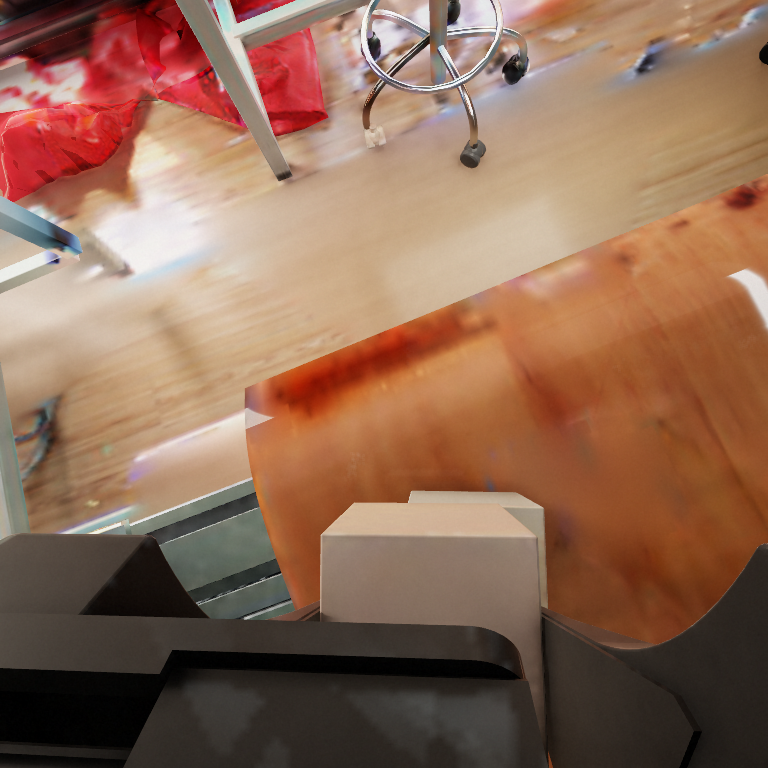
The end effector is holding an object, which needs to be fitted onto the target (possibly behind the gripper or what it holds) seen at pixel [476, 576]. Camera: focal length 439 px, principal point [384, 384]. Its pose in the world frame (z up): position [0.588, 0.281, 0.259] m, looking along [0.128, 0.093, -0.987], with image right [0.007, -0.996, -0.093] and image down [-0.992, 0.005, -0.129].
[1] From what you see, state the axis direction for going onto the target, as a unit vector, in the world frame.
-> [0.00, 0.00, -1.00]

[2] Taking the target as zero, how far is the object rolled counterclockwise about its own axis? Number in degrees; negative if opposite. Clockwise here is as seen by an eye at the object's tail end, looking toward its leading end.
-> 1

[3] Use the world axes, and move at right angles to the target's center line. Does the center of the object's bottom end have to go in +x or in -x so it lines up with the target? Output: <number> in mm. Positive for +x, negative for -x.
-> -3.2

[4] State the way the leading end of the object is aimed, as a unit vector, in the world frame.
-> [0.01, 0.01, -1.00]

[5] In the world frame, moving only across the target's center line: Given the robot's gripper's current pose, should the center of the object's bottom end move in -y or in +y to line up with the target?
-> -y

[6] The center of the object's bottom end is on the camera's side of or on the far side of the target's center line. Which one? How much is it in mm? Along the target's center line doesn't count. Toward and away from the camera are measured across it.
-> Camera's side, 7.1 mm

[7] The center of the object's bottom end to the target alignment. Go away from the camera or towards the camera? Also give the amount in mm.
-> Away, 7.1 mm

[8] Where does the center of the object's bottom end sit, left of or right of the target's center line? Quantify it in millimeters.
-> Left, 20.1 mm
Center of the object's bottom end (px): [426, 578]
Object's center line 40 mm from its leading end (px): [428, 619]
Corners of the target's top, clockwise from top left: [406, 504], [545, 506], [550, 655], [406, 647]
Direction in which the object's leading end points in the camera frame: [0.08, 0.12, 0.99]
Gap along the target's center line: 15.4 mm
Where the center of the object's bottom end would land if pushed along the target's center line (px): [426, 567]
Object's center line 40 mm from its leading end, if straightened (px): [426, 618]
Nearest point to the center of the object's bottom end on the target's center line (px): [480, 588]
